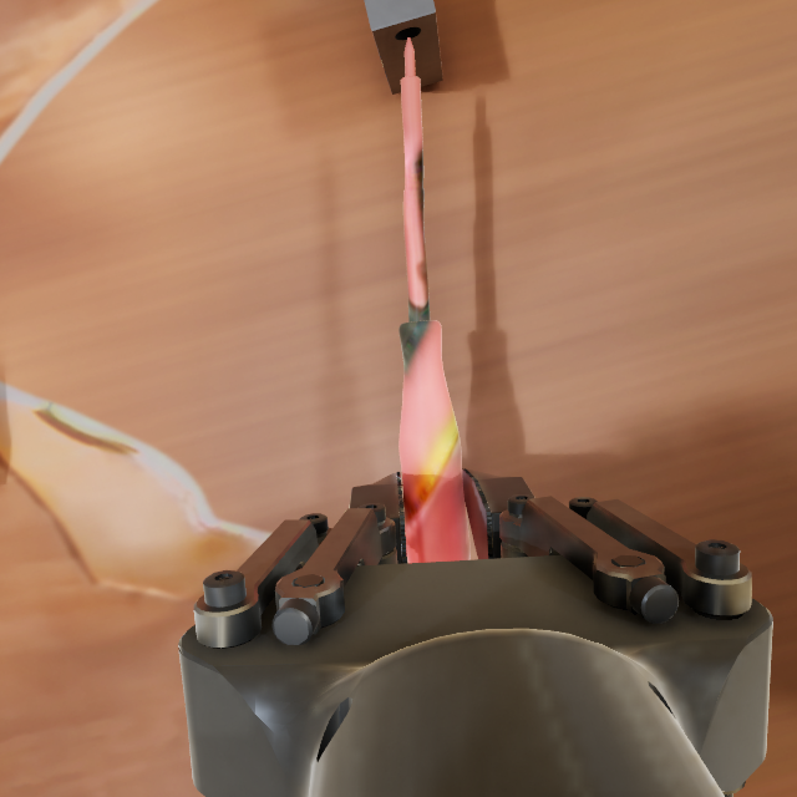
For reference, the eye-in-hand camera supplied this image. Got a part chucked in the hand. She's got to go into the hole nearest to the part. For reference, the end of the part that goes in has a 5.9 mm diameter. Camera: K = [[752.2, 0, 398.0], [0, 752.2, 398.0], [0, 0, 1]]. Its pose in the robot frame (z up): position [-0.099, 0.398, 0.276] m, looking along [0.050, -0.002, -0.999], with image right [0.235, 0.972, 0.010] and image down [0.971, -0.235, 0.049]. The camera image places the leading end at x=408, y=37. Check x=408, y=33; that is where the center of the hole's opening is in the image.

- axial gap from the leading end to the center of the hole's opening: 2.6 mm
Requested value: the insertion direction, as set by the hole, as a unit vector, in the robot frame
[-1.00, 0.00, 0.00]
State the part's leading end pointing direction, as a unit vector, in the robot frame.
[-0.98, 0.17, 0.01]
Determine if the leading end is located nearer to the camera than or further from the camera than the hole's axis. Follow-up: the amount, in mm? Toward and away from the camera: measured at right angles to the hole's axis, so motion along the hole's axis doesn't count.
nearer, 3.5 mm
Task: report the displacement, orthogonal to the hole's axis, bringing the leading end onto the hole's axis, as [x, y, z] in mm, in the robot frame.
[0.0, 0.5, -3.5]
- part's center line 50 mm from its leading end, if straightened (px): x=448, y=206
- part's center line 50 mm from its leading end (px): x=419, y=210
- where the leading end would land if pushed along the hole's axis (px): x=406, y=29
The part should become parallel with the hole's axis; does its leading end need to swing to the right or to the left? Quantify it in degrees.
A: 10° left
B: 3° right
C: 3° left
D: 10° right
A
